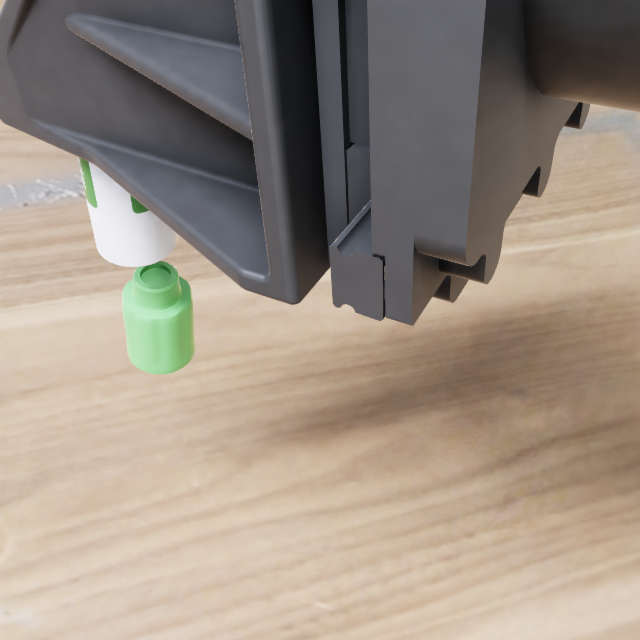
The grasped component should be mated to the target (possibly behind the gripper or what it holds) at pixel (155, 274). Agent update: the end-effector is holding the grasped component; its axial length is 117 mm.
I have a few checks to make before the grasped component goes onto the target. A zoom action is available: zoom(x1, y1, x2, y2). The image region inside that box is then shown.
zoom(40, 160, 210, 330)
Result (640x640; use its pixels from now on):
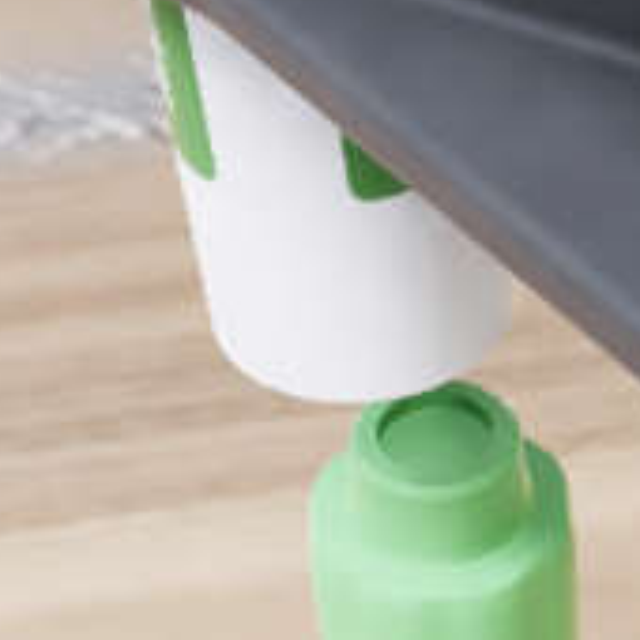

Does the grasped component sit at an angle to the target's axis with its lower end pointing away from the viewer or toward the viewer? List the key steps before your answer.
If it were straight, the grasped component would be seen about 47° from end-on
It's seen about 51° from end-on
Its rear end leans 51 - 47 = 4° away from the viewer, so its lower end points toward the viewer
Answer: toward

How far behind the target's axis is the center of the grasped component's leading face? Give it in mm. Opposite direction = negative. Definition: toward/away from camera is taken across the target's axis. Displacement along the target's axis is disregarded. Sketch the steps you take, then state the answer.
Lower end at (367, 310), target at (434, 431)
Gap along the axis ≈ 13.7 mm
Pushed straight on, it lands at (384, 475)
Its miss has a component of 39.7 px toward the viewer
Scale that way ≈ 11.65 px/mm
Offset = 39.7 / 11.65 = 3.4 mm
Answer: -3.4
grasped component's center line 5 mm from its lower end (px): (356, 241)
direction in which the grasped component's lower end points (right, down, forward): [-0.04, 0.70, 0.71]
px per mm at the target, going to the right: 16.5
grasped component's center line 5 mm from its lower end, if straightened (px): (360, 244)
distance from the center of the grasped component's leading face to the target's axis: 4.7 mm
